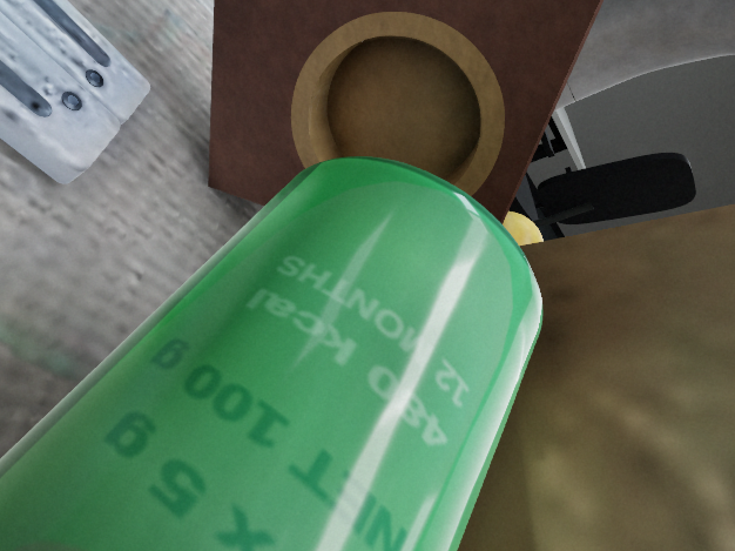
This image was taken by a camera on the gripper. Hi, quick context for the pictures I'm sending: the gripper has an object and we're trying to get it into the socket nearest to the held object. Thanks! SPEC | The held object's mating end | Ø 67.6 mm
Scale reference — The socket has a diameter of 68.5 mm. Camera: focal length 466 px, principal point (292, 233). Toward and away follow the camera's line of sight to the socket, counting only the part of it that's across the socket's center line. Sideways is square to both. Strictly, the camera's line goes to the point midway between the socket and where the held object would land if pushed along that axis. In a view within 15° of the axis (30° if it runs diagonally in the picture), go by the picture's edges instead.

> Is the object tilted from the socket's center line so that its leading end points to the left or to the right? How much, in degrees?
5° right

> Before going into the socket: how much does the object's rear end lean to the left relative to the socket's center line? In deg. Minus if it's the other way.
5

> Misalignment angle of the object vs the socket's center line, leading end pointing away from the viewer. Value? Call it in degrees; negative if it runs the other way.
-18

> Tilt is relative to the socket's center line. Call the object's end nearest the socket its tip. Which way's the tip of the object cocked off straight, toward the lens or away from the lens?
Toward
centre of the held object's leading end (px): (396, 268)
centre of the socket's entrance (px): (388, 128)
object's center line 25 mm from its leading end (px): (345, 343)
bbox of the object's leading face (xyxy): [287, 153, 541, 361]
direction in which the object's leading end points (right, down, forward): [0.57, -0.61, 0.55]
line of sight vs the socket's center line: 21°
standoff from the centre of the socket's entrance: 83 mm
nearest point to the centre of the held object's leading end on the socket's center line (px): (310, 222)
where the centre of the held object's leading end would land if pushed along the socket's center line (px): (445, 156)
